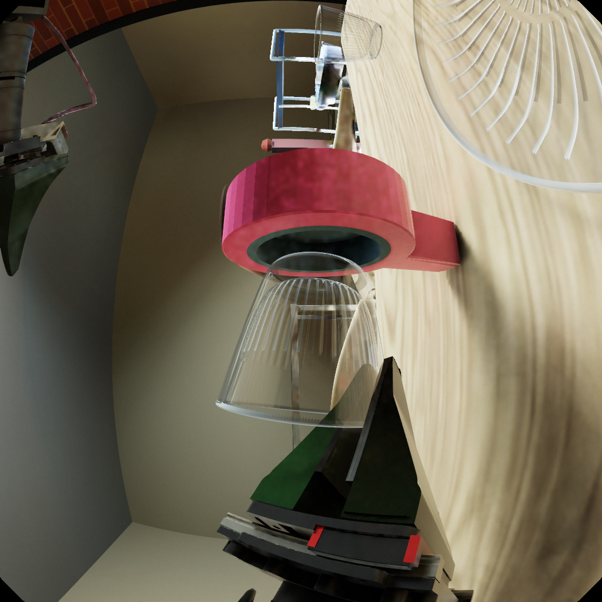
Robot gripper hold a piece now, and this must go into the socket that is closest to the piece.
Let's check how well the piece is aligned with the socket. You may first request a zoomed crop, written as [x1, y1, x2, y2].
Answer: [160, 170, 450, 460]
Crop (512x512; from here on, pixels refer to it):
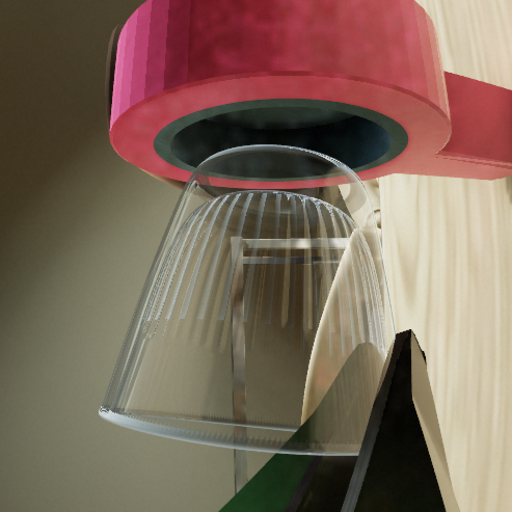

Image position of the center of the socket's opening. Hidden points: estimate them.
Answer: (281, 150)

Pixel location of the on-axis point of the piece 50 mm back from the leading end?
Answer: (263, 340)

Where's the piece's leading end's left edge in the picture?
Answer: (195, 179)

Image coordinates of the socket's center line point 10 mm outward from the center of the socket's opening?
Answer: (281, 181)

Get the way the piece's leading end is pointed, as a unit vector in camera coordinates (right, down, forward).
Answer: [0.11, -0.94, 0.33]

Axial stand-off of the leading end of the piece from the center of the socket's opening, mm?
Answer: 8 mm

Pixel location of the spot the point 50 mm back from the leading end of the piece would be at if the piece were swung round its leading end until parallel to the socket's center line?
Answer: (281, 341)

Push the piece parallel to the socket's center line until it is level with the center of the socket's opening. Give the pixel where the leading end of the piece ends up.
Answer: (278, 162)

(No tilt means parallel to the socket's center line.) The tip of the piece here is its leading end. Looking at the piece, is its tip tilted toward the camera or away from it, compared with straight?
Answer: away

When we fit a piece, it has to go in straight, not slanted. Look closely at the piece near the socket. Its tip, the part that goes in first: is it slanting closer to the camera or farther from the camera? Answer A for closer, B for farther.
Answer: B

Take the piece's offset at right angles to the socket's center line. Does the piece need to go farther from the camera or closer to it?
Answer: Closer to the camera, by 13 mm.

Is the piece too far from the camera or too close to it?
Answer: Too far from the camera, by 13 mm.

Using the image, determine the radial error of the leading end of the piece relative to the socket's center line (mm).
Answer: 13 mm

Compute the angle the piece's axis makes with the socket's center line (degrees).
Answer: 12°
